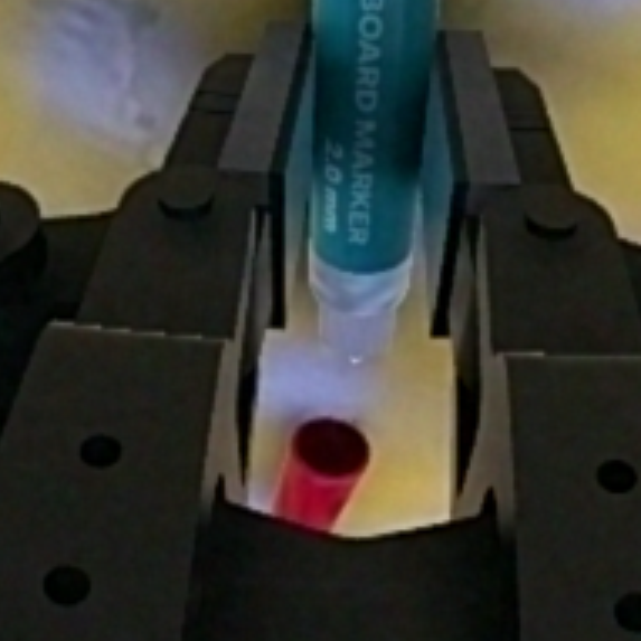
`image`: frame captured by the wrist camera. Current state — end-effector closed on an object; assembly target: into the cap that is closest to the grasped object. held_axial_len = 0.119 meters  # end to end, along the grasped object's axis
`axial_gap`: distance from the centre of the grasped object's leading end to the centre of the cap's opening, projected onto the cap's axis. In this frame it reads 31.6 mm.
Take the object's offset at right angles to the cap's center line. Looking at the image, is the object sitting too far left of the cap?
Yes
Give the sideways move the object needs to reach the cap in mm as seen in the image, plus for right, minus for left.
+1.8 mm
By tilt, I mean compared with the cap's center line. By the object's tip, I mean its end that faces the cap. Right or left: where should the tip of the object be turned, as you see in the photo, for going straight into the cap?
left
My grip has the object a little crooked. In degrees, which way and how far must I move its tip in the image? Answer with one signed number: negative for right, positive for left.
10°
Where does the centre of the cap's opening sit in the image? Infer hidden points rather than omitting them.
[331, 447]
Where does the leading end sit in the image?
[354, 358]
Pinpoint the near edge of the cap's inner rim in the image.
[321, 473]
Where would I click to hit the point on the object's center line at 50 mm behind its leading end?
[368, 115]
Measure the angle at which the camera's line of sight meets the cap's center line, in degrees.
36°
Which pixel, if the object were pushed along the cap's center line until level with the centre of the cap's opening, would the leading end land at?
[318, 456]
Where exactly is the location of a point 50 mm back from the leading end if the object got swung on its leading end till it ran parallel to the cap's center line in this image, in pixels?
[435, 123]
